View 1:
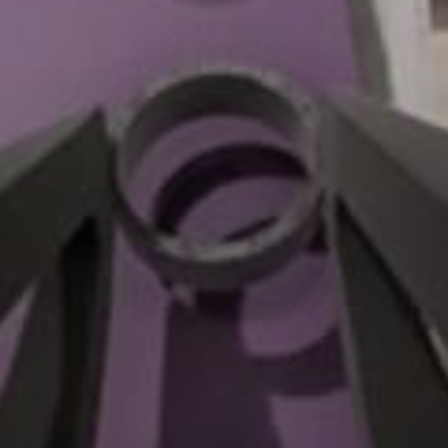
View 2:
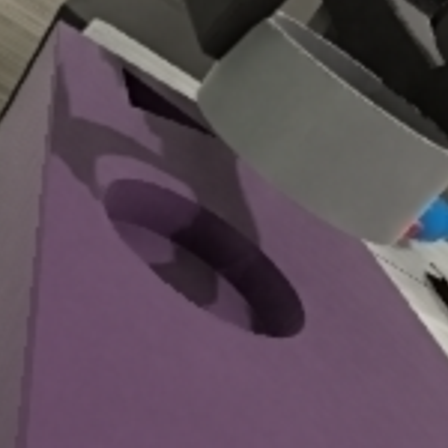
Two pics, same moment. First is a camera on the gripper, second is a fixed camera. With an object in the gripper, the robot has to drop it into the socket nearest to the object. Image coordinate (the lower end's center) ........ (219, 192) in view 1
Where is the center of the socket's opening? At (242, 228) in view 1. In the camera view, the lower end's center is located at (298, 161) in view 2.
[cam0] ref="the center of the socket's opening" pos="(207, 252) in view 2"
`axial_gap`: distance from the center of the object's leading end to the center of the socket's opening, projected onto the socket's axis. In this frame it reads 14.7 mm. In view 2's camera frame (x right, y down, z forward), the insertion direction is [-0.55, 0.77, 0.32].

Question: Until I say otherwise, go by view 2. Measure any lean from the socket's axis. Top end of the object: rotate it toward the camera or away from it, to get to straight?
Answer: Away
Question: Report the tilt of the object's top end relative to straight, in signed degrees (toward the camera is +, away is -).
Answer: +4°
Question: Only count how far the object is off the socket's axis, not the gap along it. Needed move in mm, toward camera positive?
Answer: 0.9 mm
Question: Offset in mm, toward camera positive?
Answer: -0.9 mm
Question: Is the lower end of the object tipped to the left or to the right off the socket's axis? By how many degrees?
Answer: 1° left
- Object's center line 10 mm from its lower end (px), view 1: (214, 158)
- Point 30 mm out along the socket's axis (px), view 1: (232, 145)
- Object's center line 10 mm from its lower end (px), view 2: (356, 87)
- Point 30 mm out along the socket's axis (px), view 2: (369, 30)
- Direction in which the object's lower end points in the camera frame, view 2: [-0.55, 0.74, 0.39]
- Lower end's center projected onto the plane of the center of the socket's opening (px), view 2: (224, 261)
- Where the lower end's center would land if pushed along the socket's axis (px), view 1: (225, 228)
